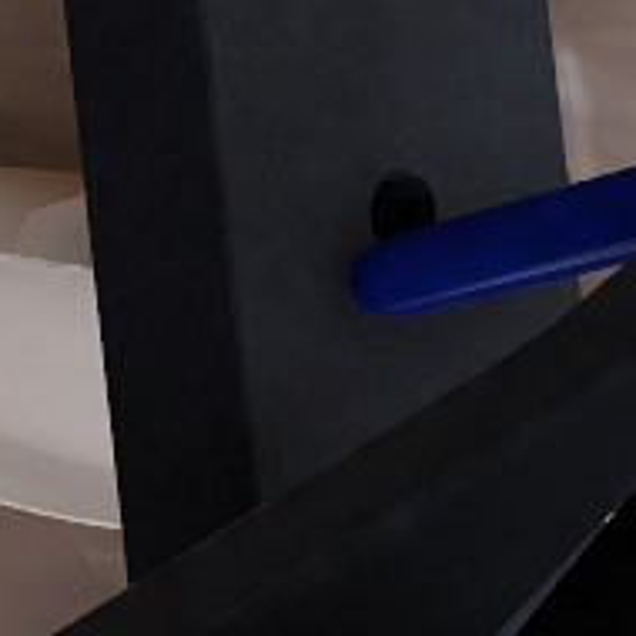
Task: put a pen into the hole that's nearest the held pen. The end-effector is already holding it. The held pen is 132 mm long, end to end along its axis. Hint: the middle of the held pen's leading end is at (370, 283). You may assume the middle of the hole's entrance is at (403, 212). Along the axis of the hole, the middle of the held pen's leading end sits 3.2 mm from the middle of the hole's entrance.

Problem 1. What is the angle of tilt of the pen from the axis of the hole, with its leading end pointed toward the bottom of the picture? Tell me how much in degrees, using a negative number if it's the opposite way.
12
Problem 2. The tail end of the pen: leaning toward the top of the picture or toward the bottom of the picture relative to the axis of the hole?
up
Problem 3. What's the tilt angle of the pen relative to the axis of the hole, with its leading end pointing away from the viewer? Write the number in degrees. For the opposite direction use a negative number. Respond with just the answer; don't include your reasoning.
-10
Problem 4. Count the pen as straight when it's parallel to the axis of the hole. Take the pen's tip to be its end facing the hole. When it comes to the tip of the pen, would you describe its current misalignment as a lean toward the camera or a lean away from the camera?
Toward
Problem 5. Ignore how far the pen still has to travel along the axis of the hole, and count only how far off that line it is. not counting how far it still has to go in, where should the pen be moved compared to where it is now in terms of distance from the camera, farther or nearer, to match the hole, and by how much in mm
farther, 6.6 mm
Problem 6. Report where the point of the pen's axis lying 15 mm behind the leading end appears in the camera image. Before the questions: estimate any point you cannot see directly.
(491, 251)
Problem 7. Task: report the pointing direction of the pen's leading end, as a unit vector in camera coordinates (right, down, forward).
[-0.79, 0.28, 0.55]
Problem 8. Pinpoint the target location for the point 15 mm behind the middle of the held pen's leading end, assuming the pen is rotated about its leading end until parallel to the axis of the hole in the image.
(475, 287)
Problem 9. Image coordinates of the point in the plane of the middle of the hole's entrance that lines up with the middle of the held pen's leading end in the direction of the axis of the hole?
(350, 282)
